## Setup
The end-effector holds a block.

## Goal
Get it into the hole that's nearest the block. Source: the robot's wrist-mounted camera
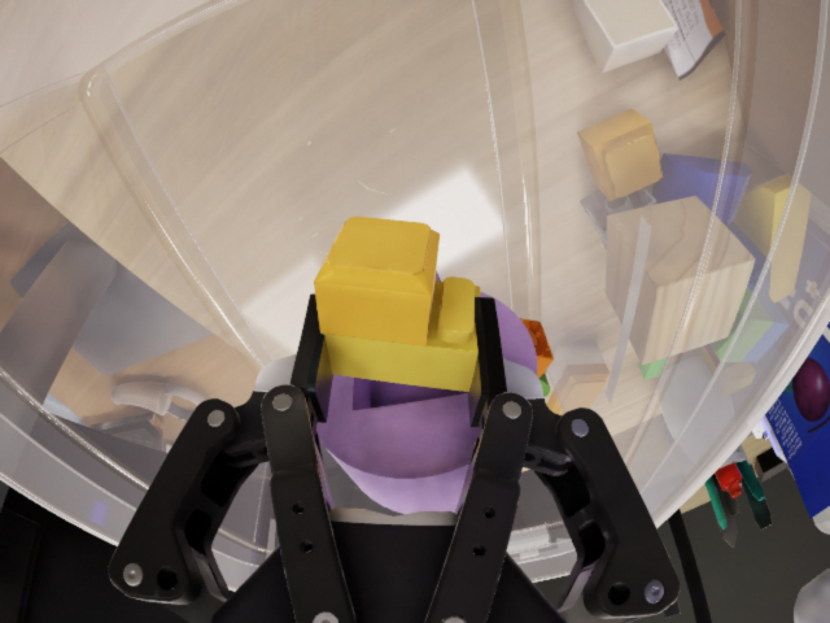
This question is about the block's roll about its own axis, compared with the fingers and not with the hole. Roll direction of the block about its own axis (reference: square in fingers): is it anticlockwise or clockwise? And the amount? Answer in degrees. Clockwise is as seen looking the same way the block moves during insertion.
clockwise, 6 deg
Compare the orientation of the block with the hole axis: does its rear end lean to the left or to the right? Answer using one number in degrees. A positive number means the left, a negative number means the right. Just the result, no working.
-15
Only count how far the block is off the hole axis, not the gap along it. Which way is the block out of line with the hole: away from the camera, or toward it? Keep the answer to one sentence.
It is out of line toward the camera.
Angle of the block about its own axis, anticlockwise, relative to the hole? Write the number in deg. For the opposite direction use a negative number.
-10
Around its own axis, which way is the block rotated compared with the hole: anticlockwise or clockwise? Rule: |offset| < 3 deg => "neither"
clockwise
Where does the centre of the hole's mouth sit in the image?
(415, 364)
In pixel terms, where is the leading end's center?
(403, 348)
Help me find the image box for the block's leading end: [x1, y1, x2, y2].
[326, 310, 472, 392]
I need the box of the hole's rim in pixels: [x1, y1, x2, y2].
[352, 322, 485, 410]
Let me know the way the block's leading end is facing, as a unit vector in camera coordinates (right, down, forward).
[-0.06, 0.75, 0.66]
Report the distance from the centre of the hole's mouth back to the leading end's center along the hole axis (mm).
18.5 mm
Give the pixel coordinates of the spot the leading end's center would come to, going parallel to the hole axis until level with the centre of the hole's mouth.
(414, 378)
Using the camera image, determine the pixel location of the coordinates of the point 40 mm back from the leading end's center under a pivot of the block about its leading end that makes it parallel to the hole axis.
(374, 260)
